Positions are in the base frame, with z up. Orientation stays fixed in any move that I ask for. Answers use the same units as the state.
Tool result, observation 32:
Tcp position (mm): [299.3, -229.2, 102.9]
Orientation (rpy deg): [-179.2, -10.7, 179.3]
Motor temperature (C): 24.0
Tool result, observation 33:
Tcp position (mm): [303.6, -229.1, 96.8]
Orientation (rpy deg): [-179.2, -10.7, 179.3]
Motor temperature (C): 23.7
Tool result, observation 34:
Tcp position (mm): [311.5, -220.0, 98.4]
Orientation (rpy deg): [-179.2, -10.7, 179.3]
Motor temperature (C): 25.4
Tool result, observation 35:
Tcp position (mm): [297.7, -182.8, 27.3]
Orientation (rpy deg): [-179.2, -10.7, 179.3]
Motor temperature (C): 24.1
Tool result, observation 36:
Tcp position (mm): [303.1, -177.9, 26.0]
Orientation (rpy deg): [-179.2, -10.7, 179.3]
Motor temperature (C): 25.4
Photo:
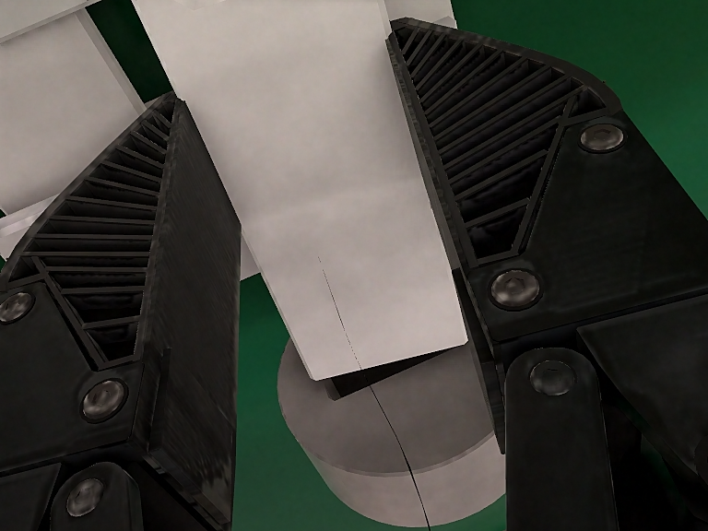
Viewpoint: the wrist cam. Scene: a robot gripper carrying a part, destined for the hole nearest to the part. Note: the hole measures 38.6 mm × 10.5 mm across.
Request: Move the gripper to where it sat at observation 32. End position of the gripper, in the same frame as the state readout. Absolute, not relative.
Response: [299.3, -229.2, 102.9]
